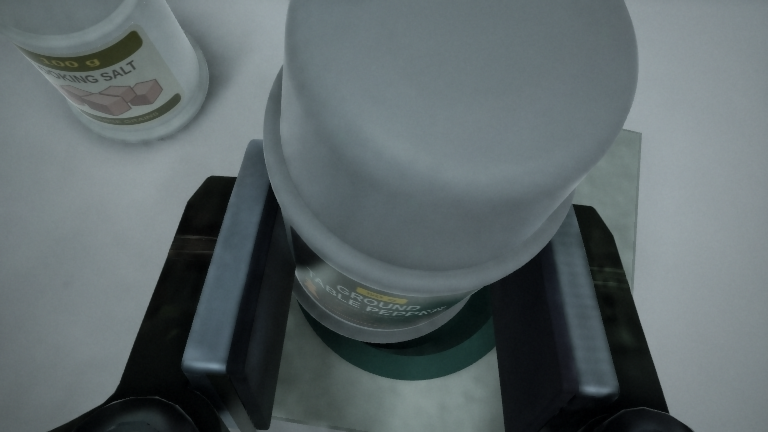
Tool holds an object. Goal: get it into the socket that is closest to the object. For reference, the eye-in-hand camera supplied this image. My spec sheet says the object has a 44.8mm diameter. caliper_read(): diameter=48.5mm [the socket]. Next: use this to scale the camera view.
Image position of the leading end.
(382, 237)
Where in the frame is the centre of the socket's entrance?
(413, 250)
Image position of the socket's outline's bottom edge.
(414, 356)
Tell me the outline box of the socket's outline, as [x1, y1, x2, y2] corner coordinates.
[311, 154, 509, 355]
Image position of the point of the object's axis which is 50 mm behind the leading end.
(426, 128)
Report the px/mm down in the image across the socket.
4.2
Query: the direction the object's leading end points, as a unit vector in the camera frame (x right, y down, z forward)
[-0.11, 0.30, 0.95]
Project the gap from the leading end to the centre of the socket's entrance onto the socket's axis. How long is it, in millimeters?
Hard to tell from nearly end-on: roughly 8 to 20 mm. A side view would settle it.
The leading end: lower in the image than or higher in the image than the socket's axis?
higher
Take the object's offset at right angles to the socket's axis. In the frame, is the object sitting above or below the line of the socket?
Above
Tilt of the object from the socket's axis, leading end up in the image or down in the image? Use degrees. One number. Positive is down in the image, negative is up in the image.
+5.0
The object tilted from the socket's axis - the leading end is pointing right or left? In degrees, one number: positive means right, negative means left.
+1.1
